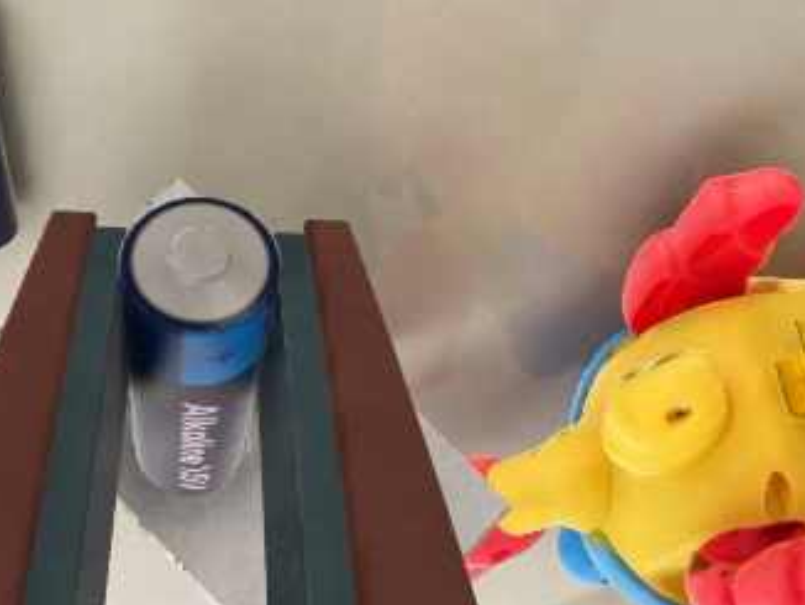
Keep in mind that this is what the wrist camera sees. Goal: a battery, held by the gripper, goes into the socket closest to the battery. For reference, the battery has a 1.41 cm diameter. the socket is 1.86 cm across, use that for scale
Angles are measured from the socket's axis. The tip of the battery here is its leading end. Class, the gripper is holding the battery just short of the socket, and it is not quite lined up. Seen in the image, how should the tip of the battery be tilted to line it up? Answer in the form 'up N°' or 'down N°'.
up 10.0°

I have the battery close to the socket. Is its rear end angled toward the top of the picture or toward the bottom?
Top

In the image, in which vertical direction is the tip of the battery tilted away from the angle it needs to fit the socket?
Down

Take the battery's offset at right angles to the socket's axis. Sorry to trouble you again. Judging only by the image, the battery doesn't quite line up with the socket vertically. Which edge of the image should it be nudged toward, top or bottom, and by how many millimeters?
Top, 5 mm

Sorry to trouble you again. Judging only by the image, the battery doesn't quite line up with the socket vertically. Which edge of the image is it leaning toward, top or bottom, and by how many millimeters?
Bottom, 5 mm

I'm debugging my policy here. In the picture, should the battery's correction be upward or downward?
Upward

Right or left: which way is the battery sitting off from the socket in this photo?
left
